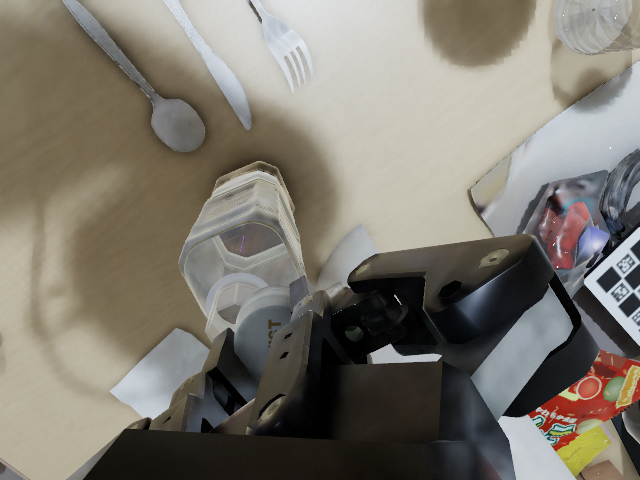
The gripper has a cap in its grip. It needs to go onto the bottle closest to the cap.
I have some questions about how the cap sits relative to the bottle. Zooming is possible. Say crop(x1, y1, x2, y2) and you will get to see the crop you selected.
crop(130, 210, 360, 440)
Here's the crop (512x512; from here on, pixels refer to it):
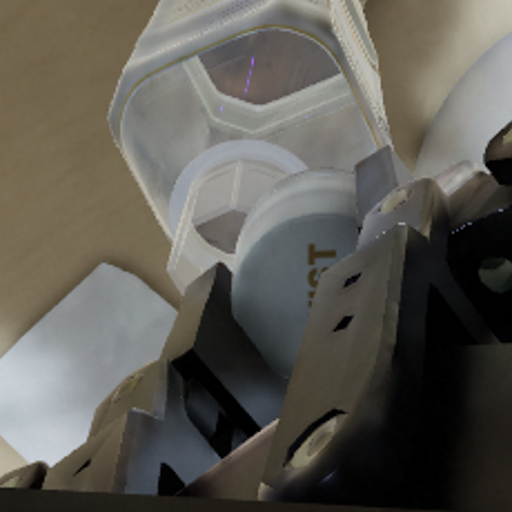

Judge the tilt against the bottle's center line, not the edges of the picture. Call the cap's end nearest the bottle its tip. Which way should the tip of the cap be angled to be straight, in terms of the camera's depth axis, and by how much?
Toward the camera, 11°

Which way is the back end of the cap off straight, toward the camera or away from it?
Toward the camera, by 11°.

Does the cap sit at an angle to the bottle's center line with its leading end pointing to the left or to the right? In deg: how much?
right, 1 deg

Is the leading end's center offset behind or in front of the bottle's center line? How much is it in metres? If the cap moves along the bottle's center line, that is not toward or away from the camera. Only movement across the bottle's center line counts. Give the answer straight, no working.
in front, 0.0069 m

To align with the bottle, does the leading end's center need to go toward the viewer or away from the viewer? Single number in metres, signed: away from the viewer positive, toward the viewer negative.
+0.0069
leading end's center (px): (322, 253)
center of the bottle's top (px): (239, 265)
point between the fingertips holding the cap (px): (321, 258)
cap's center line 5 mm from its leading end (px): (322, 262)
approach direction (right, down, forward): [-0.10, -0.34, 0.93]
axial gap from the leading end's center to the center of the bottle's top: 0.0059 m
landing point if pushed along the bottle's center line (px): (322, 236)
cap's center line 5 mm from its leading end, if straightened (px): (322, 267)
